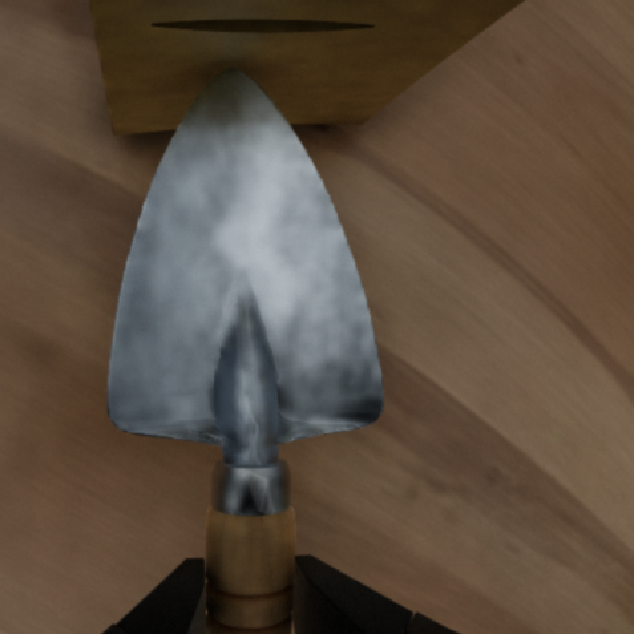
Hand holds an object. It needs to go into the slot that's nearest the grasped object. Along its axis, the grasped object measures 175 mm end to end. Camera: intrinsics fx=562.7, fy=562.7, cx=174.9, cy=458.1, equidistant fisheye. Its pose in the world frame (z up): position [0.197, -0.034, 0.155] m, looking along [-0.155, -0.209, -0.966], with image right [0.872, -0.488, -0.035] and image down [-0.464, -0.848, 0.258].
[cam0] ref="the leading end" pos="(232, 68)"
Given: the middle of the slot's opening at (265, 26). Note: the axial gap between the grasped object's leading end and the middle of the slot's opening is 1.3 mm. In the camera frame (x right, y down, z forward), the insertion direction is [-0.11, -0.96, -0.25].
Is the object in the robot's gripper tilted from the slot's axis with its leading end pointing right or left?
right
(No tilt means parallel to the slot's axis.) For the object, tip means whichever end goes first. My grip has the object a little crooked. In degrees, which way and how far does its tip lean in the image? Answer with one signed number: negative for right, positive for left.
-4°
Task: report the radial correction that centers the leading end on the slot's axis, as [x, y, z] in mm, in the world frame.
[4.5, -1.9, 15.6]
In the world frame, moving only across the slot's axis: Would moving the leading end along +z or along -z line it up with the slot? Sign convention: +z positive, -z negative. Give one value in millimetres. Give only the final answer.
15.6
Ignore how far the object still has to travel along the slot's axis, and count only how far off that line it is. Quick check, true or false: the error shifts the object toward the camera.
False
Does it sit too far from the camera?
Yes.
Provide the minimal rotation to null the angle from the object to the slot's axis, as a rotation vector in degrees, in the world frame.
[6, -2, 5]
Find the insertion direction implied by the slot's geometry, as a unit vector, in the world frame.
[0.39, 0.92, 0.00]
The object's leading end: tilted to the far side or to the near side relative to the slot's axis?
far side
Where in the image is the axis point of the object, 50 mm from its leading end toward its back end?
(244, 308)
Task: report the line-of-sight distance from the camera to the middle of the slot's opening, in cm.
10.7 cm
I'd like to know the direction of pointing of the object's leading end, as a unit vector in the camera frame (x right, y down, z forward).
[-0.03, -0.99, -0.15]
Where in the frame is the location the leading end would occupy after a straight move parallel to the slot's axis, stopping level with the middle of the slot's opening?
(231, 62)
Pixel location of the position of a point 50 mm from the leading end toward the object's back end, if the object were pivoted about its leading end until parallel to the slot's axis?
(263, 309)
